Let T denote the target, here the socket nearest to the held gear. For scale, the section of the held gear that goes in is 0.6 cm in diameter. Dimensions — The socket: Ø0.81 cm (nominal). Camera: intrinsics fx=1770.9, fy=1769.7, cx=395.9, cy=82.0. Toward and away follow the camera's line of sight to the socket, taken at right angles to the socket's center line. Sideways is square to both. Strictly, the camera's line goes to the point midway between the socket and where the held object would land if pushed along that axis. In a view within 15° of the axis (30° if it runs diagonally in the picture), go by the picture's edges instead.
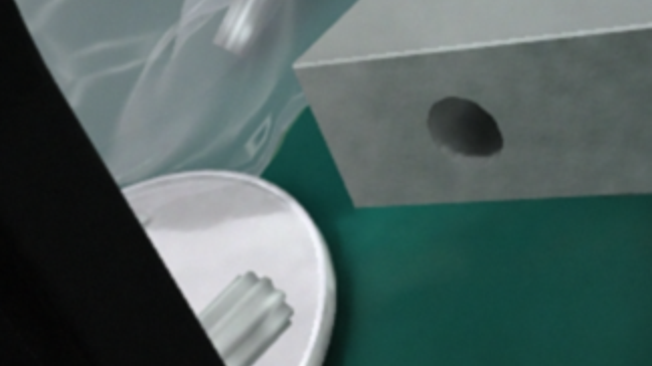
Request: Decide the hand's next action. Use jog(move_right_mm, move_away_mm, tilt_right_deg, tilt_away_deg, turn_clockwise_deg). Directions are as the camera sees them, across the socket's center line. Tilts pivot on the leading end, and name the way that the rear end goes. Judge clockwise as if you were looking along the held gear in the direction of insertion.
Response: jog(3.7, 1.0, 3, -4, 0)
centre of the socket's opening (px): (464, 132)
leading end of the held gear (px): (264, 300)
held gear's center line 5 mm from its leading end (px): (227, 337)
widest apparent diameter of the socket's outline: 85 px
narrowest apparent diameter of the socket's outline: 60 px
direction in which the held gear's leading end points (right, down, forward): [0.54, -0.52, 0.66]
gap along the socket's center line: 31.8 mm
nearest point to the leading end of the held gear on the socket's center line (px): (292, 335)
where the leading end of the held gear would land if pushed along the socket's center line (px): (441, 101)
